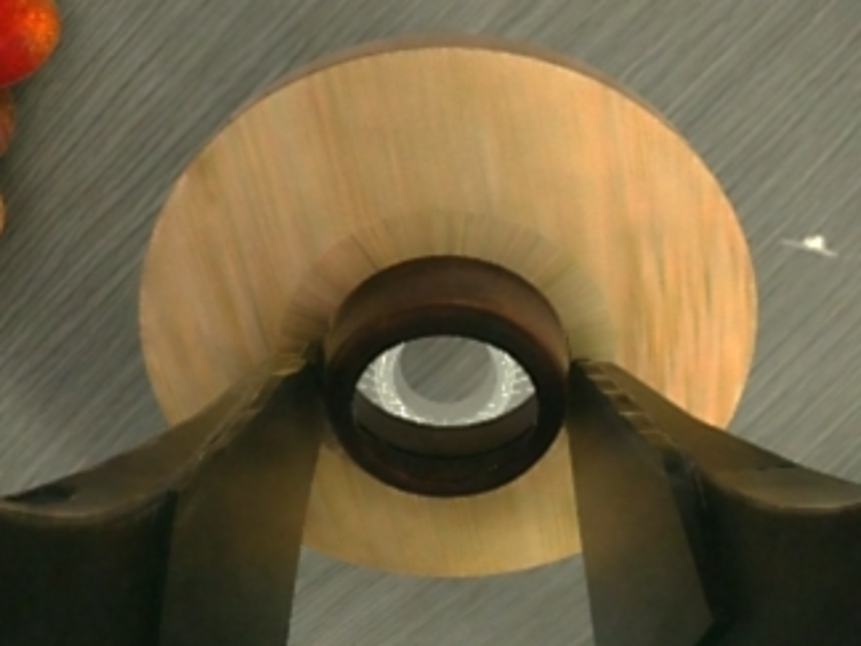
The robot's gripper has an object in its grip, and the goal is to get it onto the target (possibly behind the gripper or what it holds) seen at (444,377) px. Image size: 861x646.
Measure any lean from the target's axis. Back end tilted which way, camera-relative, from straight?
Away from the camera.

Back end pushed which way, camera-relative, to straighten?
Toward the camera.

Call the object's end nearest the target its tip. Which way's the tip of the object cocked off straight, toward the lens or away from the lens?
Toward

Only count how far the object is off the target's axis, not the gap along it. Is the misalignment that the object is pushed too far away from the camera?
No

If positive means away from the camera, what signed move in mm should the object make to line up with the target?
+18.8 mm

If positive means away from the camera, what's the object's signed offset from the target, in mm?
-18.8 mm
